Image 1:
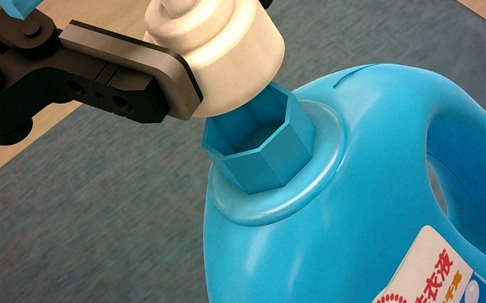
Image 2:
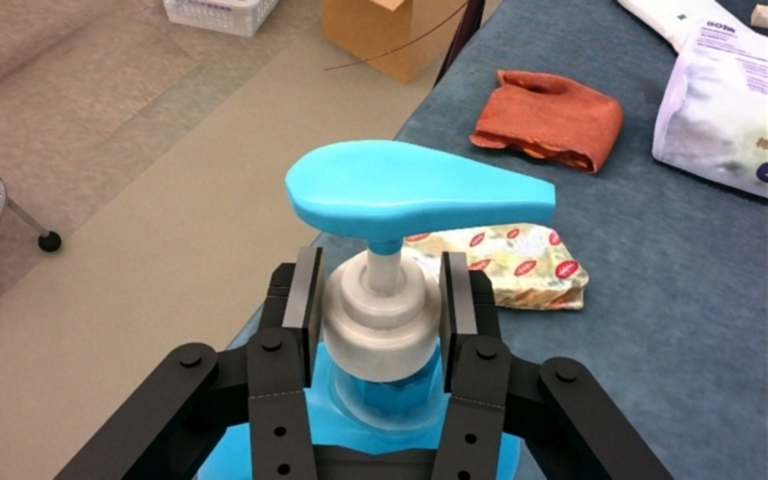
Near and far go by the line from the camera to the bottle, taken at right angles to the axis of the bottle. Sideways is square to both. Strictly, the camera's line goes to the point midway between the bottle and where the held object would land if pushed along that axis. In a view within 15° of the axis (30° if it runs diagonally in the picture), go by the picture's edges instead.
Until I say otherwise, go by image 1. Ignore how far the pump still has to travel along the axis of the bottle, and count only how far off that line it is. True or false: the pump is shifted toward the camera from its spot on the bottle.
False
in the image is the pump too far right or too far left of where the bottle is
too far right
